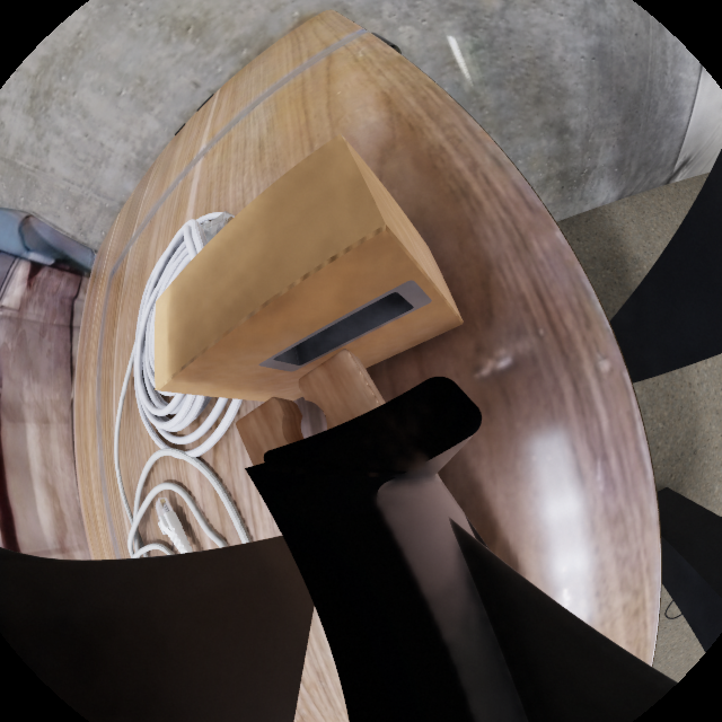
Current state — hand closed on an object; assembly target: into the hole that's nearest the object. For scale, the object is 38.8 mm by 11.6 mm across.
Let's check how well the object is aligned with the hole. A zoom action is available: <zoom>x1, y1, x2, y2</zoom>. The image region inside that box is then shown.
<zoom>180, 180, 510, 510</zoom>
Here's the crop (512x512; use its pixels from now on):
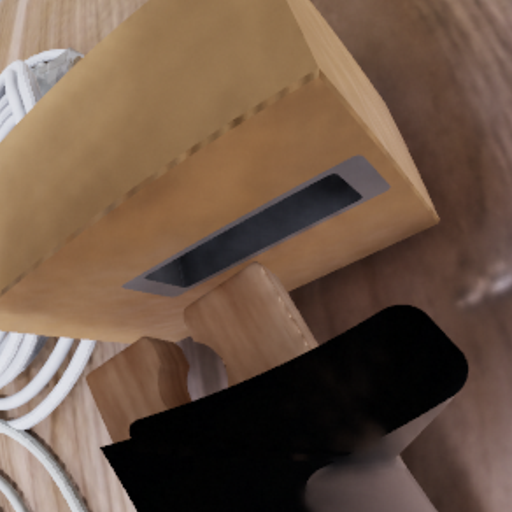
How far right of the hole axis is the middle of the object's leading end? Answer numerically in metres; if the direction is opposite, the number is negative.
-0.016
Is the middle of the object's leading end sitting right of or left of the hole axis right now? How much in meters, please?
Left, 0.016 m
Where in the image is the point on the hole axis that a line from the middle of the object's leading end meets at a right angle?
(262, 289)
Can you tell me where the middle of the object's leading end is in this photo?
(177, 325)
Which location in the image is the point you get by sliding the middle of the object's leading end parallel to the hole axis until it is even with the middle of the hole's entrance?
(167, 277)
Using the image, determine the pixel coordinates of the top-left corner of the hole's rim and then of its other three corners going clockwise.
(142, 278), (334, 171), (364, 197), (186, 288)
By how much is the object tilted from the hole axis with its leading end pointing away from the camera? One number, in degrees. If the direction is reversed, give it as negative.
3
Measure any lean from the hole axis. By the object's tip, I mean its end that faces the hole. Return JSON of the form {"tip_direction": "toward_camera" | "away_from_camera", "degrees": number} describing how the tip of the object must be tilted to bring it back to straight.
{"tip_direction": "toward_camera", "degrees": 3}
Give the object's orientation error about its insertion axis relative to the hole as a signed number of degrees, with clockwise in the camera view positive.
14°
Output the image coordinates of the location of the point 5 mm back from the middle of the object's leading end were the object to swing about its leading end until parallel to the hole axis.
(183, 352)
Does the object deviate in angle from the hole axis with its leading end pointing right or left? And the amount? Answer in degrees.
Left, 13°
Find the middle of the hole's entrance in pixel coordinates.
(248, 238)
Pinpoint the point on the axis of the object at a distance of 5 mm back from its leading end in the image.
(189, 349)
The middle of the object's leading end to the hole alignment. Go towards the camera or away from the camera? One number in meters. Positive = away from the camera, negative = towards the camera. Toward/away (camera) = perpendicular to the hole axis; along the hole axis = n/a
-0.009
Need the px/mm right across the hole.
5.9
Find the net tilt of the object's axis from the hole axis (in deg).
14°
